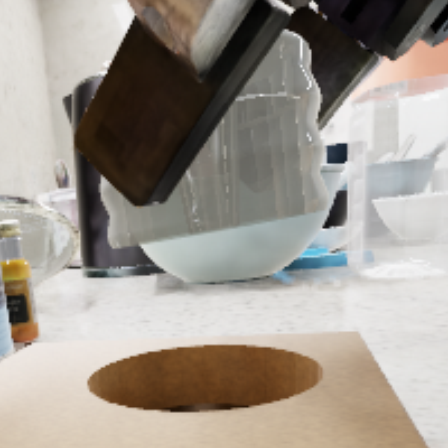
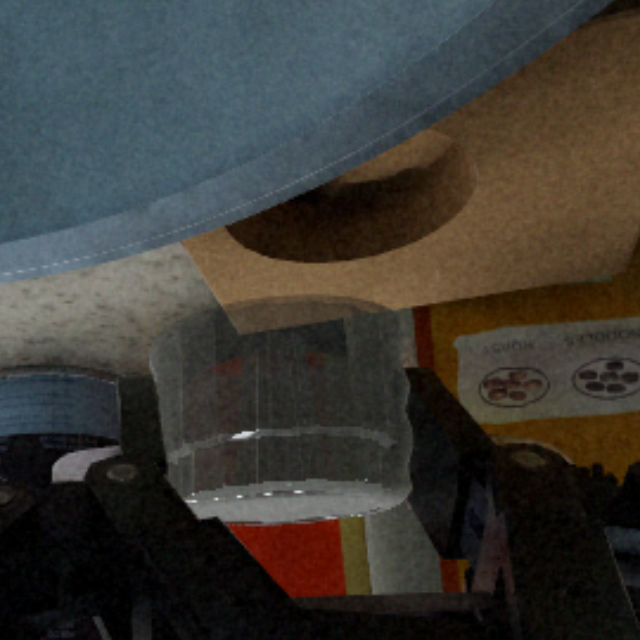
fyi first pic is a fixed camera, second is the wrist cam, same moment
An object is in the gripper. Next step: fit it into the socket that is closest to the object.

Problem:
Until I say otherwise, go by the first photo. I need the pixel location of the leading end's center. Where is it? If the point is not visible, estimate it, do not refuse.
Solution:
(214, 231)
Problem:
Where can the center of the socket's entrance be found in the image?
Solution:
(200, 371)
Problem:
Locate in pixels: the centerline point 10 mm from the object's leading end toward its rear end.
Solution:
(208, 186)
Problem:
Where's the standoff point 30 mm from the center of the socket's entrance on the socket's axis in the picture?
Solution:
(193, 232)
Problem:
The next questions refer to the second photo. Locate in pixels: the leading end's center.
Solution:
(273, 340)
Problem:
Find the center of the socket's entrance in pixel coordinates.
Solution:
(345, 203)
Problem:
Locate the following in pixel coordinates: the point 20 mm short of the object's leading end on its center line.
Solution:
(280, 436)
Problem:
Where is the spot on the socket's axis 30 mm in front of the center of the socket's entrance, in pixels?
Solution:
(358, 334)
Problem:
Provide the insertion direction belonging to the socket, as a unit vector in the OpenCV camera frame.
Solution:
[-0.02, -0.95, 0.31]
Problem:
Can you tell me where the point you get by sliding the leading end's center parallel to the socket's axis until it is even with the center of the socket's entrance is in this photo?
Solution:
(264, 213)
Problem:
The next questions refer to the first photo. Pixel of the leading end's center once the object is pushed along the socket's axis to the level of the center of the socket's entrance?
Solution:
(219, 353)
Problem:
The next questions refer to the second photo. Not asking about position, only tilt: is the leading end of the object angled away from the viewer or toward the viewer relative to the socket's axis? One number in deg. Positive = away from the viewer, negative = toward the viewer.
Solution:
-4.9
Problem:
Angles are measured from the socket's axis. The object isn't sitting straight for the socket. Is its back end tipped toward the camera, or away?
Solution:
Away
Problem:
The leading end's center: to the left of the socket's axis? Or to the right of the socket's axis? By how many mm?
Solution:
Left, 16.7 mm
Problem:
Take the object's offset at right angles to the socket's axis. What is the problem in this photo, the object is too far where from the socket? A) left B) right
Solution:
A
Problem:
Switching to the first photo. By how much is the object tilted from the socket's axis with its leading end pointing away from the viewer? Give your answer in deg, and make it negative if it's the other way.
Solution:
-1.6
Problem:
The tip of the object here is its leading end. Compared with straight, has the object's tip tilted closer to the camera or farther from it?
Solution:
Closer to the camera.
